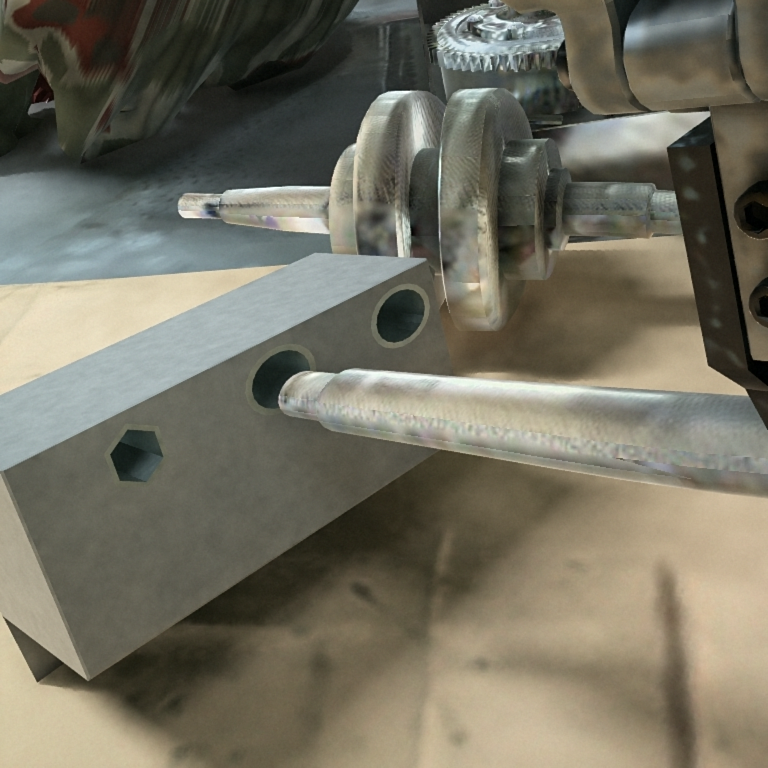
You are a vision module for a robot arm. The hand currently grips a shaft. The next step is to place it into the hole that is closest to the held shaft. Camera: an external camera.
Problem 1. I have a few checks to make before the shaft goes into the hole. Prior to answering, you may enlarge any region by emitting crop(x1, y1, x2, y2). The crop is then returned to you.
crop(150, 180, 520, 550)
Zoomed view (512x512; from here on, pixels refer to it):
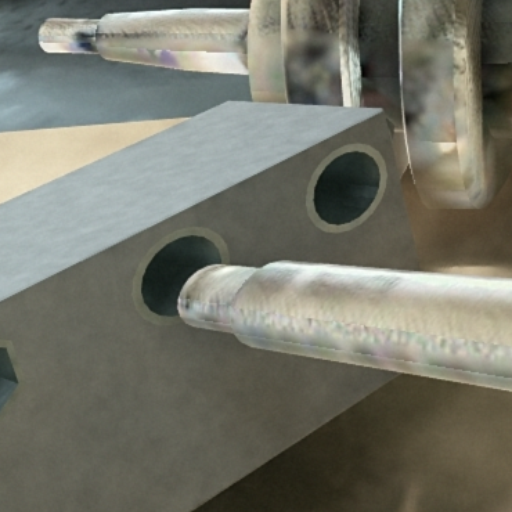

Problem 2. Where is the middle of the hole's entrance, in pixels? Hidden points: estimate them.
x=182, y=275

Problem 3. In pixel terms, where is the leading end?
x=208, y=295

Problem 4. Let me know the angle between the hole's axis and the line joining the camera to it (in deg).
36.7

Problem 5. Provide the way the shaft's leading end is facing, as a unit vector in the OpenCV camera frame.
[-0.65, -0.06, 0.76]

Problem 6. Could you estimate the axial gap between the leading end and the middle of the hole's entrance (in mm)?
16.6

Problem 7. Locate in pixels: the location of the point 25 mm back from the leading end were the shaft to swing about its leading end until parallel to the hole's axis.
x=313, y=318

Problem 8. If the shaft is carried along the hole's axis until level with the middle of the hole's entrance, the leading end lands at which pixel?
x=148, y=282

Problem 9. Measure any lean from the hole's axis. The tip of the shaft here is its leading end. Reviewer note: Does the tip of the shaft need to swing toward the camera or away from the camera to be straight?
The tip needs to swing 1.8° toward the camera.

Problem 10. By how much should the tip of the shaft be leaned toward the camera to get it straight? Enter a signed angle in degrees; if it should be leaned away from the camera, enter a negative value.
1.8°

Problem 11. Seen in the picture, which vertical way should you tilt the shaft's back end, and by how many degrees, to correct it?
Down, 3.4°

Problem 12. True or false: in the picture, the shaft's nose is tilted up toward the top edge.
False

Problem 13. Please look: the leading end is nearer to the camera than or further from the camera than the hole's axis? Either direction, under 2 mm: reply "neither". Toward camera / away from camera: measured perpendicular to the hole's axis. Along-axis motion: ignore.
nearer

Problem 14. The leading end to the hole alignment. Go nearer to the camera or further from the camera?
further
